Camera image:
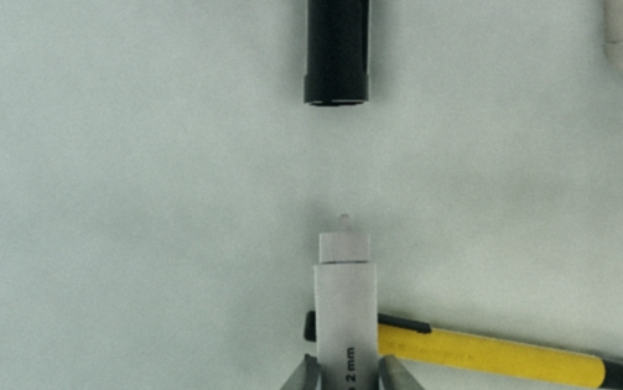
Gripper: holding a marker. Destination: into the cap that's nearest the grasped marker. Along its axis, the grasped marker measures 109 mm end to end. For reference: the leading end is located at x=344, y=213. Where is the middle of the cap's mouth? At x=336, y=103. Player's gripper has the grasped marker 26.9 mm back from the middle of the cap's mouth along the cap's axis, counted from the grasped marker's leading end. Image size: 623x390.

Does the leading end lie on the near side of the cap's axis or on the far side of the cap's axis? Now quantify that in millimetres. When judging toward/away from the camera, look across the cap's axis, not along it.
Can't tell exactly from this view: somewhere between 13.0 mm to the near side and 3.0 mm to the far side. I'd look again from closer, or from another side.
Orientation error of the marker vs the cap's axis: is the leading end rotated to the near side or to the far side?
Far side
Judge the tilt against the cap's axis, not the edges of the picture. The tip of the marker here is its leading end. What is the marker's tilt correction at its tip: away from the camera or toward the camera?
The tip needs 14° toward the camera.
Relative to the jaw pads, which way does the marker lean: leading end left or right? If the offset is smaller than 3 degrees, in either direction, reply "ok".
ok
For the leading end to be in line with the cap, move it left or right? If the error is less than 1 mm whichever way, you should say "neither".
Left
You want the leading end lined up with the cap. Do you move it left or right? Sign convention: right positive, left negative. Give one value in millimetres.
-1.5
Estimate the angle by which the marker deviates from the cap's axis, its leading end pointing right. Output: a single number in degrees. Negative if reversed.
-1
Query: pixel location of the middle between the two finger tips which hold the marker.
x=347, y=352
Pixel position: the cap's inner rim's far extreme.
x=336, y=105
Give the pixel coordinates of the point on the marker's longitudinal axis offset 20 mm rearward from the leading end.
x=347, y=291
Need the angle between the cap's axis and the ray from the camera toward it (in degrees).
85
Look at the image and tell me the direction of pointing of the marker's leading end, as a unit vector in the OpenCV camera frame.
[-0.03, -1.00, 0.01]
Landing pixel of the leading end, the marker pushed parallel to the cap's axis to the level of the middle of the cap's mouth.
x=342, y=102
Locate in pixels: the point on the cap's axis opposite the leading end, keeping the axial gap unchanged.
x=338, y=212
